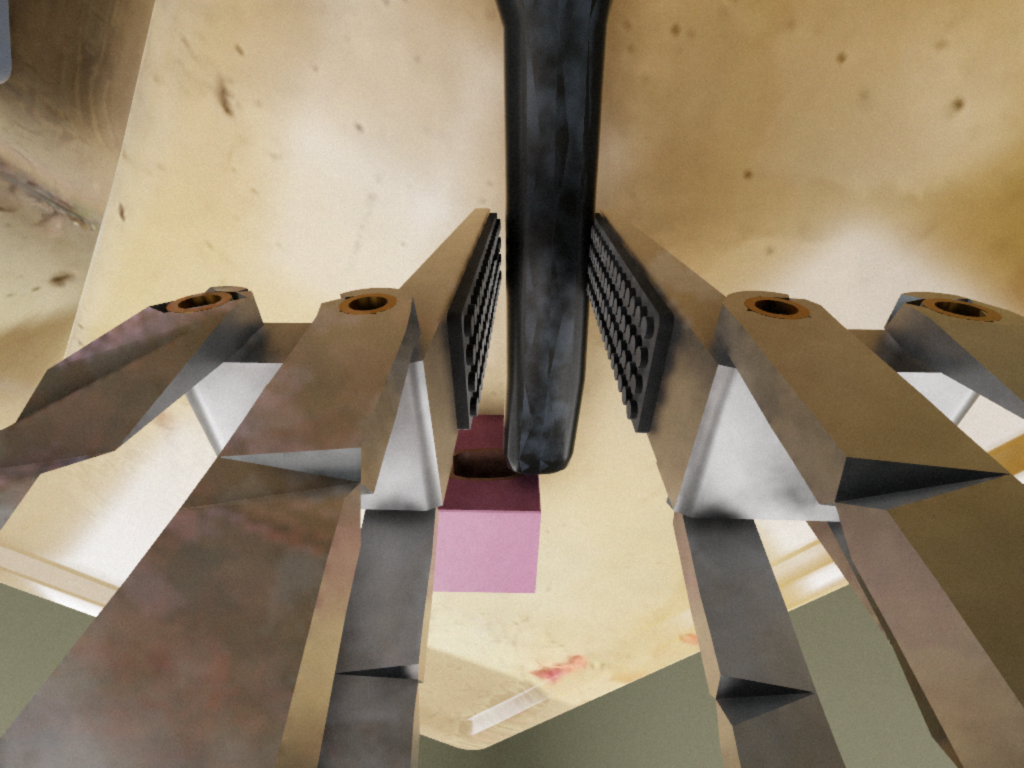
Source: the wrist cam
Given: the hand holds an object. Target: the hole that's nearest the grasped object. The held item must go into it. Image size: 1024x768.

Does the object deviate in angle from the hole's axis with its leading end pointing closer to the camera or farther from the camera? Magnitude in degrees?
1 degree closer

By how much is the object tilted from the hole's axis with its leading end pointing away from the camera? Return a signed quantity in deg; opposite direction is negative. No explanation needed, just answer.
-1

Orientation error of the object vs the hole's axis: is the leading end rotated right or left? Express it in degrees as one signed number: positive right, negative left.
+1

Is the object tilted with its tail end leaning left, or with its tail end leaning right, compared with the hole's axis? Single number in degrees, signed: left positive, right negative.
+1

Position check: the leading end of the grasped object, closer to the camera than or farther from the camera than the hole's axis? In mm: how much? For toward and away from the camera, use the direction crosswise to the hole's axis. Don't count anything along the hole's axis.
3.3 mm closer

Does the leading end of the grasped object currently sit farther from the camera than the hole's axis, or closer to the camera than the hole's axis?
closer

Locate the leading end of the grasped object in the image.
(537, 467)

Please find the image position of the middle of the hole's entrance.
(485, 463)

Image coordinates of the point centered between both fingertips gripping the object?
(543, 250)

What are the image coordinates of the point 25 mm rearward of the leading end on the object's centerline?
(539, 413)

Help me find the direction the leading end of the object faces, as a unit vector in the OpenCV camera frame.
[0.00, 0.86, 0.51]

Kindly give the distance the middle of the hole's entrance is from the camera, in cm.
16.4 cm

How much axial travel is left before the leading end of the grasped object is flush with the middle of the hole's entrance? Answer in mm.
1.6 mm

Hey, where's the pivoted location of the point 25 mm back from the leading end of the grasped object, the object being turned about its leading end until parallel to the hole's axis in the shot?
(540, 413)
